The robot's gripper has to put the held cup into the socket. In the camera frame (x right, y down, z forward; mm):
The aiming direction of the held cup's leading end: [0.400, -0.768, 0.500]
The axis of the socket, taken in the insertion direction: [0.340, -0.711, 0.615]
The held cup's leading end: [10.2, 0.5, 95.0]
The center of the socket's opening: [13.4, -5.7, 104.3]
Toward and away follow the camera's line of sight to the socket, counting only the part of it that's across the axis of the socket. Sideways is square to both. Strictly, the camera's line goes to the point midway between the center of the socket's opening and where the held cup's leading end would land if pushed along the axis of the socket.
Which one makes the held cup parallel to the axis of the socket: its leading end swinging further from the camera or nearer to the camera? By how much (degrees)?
8° further
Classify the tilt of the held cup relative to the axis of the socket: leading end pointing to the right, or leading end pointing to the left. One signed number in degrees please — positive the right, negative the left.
3
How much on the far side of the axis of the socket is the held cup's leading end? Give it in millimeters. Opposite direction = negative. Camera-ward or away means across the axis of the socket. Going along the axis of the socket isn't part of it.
-3.1
